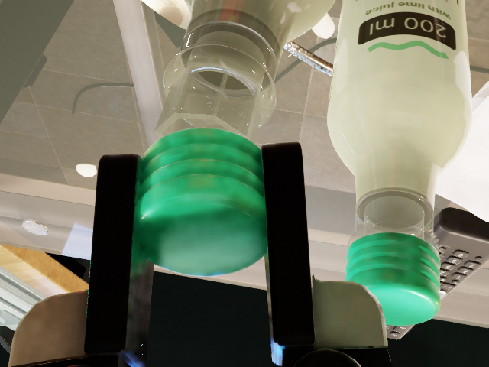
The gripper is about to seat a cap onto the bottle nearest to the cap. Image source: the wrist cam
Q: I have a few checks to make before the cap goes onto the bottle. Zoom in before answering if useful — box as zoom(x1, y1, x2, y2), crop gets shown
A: zoom(100, 60, 310, 270)
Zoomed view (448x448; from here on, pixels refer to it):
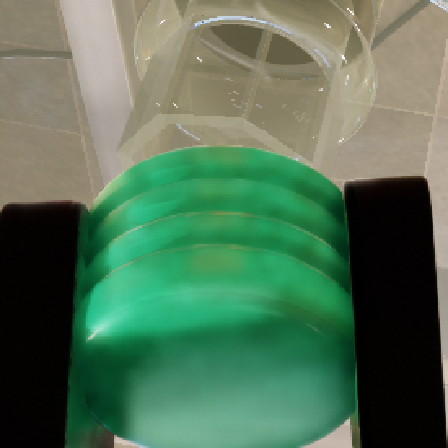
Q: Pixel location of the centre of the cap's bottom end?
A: [225, 240]
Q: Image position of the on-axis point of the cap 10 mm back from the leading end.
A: [221, 325]
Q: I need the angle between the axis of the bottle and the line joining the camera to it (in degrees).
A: 52°
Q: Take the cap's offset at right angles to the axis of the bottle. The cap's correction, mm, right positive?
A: -2.0 mm
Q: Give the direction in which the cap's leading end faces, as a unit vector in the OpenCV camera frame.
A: [-0.02, -0.76, 0.65]
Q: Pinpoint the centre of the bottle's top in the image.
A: [219, 184]
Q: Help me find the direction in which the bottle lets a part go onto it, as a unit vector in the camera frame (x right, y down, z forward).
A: [0.18, -0.80, 0.58]
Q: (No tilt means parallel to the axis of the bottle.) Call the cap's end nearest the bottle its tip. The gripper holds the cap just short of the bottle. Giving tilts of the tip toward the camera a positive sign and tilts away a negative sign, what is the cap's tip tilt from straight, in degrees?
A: -8°
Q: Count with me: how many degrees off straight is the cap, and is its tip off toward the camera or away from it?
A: 8 degrees, away from the camera.
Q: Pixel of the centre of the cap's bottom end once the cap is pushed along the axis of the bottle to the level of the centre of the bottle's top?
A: [240, 188]
